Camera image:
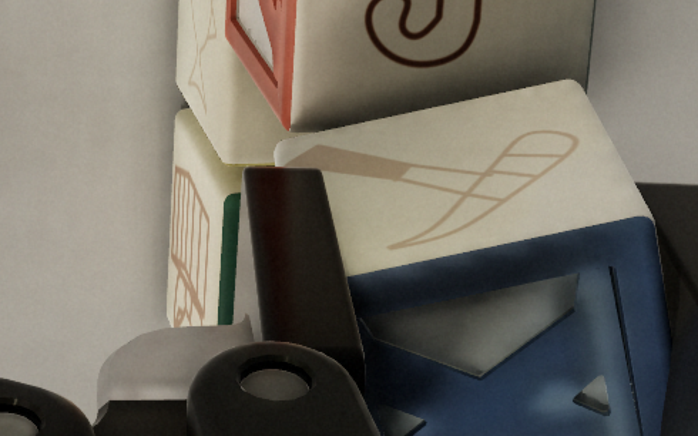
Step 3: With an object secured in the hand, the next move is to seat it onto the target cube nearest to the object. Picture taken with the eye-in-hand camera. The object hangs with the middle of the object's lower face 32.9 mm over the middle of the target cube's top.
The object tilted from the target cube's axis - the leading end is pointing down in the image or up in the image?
Up

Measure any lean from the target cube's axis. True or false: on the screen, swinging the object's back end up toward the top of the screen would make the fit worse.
False

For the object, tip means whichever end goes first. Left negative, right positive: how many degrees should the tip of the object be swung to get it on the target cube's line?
-10°

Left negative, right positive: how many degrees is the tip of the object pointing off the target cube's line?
10°

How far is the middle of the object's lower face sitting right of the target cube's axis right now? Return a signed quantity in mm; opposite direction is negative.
1

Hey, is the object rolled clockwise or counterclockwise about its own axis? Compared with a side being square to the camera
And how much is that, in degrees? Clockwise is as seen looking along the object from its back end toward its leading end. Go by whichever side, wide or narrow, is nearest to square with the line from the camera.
6° clockwise

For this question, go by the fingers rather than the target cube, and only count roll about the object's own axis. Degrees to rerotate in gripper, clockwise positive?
+15°

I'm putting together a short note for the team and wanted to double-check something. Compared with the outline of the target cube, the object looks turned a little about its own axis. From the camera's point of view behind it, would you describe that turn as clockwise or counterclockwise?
Counterclockwise

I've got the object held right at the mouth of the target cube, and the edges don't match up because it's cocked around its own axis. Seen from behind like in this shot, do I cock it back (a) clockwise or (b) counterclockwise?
a

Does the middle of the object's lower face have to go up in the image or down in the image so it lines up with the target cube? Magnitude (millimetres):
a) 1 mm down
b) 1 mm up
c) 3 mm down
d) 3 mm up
d
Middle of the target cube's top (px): (352, 102)
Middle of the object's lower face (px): (450, 239)
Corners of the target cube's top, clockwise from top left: (227, 39), (482, 32), (472, 162), (221, 173)
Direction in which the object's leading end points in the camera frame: [-0.04, -0.35, 0.94]
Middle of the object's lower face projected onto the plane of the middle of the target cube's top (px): (358, 124)
